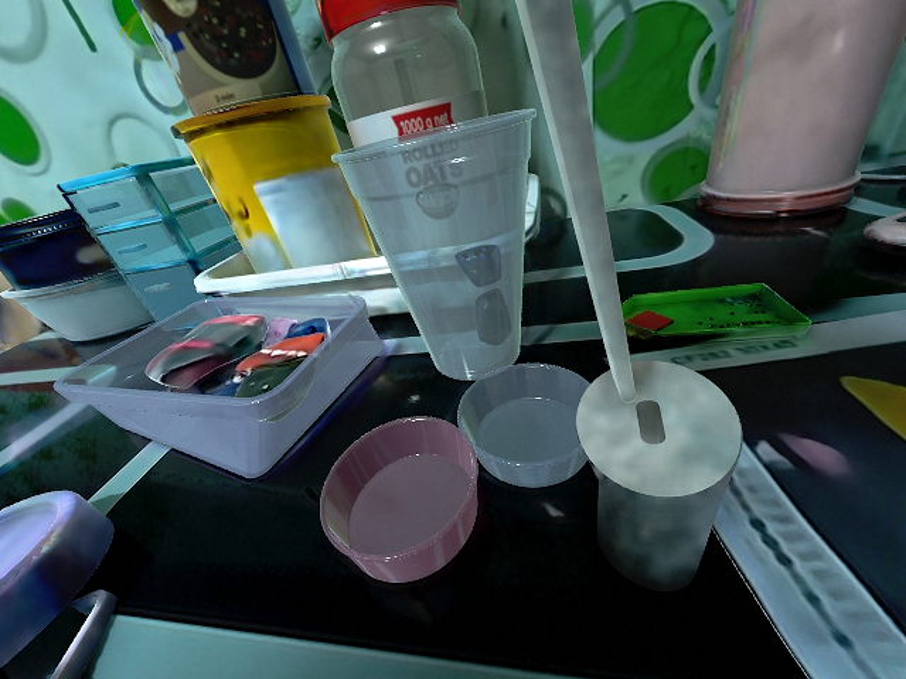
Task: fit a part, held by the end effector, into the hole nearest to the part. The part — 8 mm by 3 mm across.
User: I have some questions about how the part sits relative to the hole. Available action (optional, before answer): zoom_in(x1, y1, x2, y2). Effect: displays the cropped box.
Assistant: zoom_in(520, 270, 720, 470)
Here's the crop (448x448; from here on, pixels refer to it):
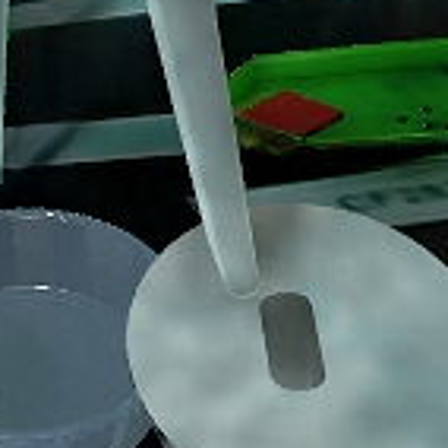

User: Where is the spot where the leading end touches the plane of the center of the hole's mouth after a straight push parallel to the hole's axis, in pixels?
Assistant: (233, 264)

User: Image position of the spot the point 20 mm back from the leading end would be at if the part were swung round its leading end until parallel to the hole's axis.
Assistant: (209, 148)

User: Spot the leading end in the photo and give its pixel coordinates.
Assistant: (233, 262)

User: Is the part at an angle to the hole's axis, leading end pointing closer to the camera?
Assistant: no

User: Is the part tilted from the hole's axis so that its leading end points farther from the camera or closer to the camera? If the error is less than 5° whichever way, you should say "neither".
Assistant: neither

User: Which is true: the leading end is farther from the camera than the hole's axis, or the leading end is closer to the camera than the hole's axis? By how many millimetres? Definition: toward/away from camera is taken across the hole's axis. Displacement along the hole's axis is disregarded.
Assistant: 8 mm farther

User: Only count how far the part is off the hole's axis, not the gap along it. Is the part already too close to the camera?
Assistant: No

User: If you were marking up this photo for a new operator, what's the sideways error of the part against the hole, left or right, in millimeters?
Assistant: Left, 4 mm

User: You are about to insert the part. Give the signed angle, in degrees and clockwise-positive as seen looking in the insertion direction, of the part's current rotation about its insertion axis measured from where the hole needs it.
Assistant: -12°

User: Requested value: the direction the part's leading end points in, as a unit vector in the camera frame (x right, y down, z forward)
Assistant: [0.45, 0.52, 0.73]

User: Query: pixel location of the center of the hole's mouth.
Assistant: (291, 339)

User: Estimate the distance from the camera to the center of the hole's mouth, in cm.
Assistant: 8.5 cm
